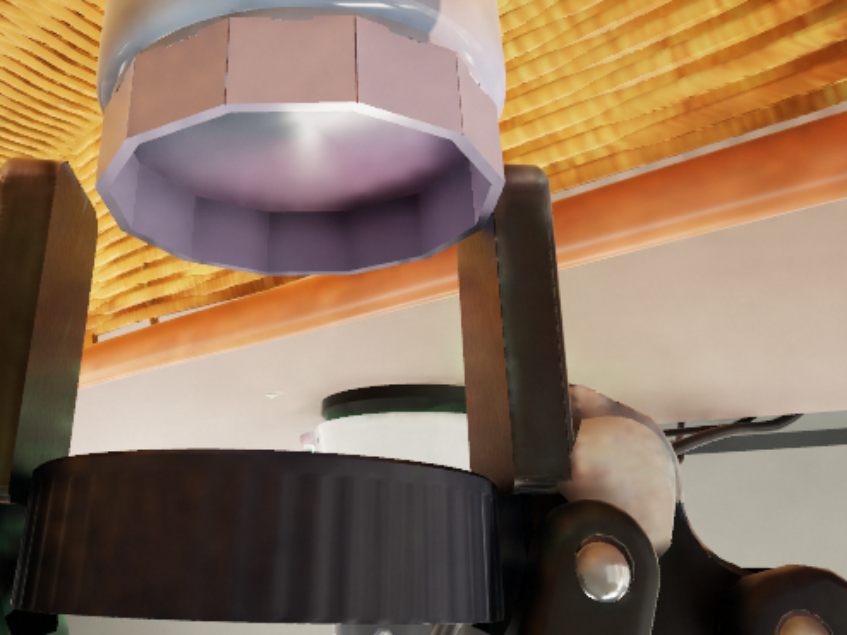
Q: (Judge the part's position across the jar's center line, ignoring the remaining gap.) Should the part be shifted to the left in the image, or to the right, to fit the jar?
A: It should be shifted to the right.
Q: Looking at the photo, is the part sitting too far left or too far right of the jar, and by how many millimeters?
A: Too far left, 3.2 mm
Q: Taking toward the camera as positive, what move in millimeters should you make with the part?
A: 14.3 mm
